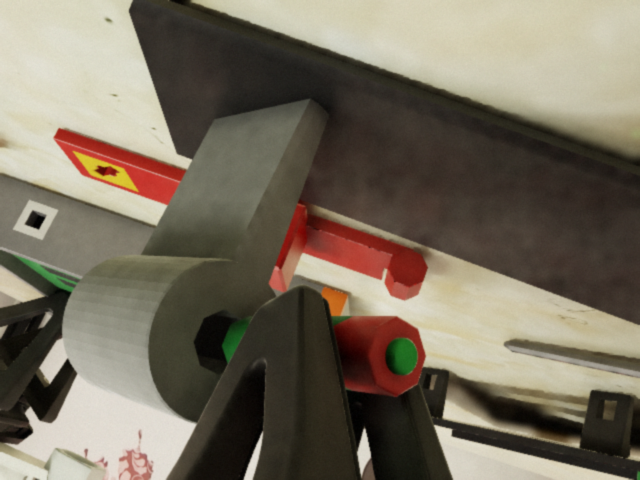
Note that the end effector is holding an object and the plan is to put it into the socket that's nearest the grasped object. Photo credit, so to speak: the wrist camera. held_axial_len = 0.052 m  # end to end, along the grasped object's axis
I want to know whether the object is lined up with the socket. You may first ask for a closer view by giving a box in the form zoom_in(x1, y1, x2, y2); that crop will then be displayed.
zoom_in(120, 160, 440, 480)
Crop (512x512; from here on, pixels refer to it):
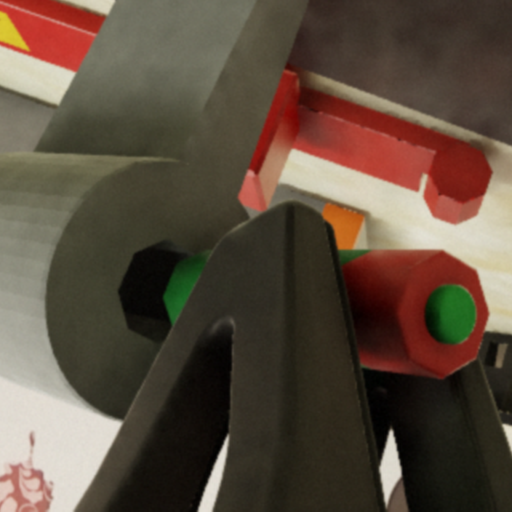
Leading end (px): (203, 297)
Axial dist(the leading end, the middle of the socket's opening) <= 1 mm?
Yes
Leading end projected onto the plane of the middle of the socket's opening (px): (199, 296)
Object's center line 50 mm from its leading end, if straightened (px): (487, 352)
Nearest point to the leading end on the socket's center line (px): (166, 291)
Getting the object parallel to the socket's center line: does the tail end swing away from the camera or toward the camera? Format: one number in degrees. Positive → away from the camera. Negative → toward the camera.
8
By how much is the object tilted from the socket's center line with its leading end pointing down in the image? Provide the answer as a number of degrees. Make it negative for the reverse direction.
3
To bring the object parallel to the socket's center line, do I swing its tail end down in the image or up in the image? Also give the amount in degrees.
Down, 3°
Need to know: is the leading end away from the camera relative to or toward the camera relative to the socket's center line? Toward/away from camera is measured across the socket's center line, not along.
Away
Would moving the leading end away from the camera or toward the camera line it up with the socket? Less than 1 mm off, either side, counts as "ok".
Toward
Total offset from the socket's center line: 6 mm
